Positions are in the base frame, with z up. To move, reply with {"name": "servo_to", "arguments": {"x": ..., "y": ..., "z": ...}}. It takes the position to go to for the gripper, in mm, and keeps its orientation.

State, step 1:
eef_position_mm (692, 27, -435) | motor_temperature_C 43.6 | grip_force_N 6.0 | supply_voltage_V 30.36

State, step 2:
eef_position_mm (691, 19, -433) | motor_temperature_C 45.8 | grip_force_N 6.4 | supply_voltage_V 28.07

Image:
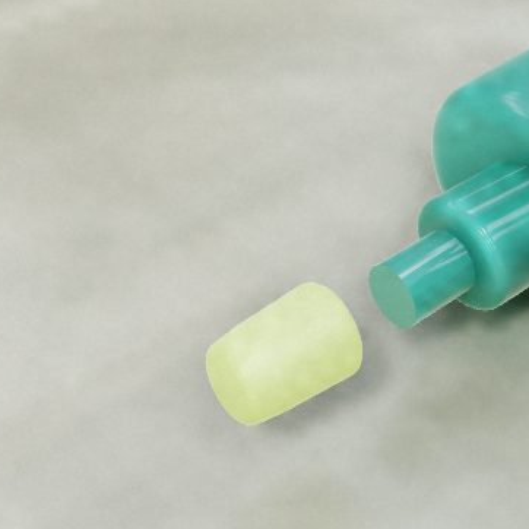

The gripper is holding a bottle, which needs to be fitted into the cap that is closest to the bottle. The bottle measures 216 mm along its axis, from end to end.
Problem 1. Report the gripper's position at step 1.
(692, 27, -435)
